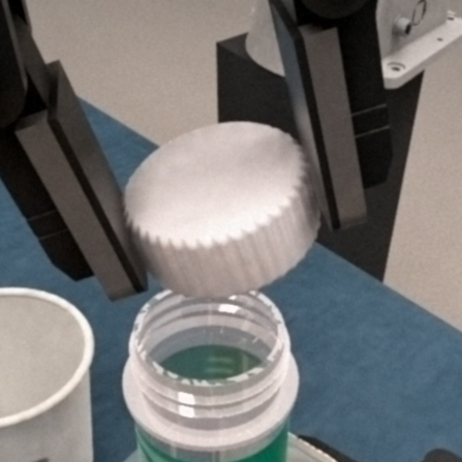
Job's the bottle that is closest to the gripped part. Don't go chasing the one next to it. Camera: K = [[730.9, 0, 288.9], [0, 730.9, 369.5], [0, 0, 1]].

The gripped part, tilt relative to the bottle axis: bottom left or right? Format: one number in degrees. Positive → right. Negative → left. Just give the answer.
15
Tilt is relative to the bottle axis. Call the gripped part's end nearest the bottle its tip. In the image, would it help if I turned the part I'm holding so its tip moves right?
No
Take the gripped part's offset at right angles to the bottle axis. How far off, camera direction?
14 mm too far from the camera.
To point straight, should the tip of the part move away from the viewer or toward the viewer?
toward
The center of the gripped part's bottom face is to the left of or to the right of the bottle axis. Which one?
Right
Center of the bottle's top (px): [209, 328]
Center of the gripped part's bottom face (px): [230, 232]
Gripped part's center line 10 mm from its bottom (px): [217, 193]
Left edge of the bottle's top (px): [132, 330]
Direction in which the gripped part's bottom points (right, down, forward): [0.20, 0.60, 0.78]
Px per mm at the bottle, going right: 5.0
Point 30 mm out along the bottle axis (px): [205, 203]
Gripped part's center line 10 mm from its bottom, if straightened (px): [230, 190]
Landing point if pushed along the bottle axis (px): [231, 282]
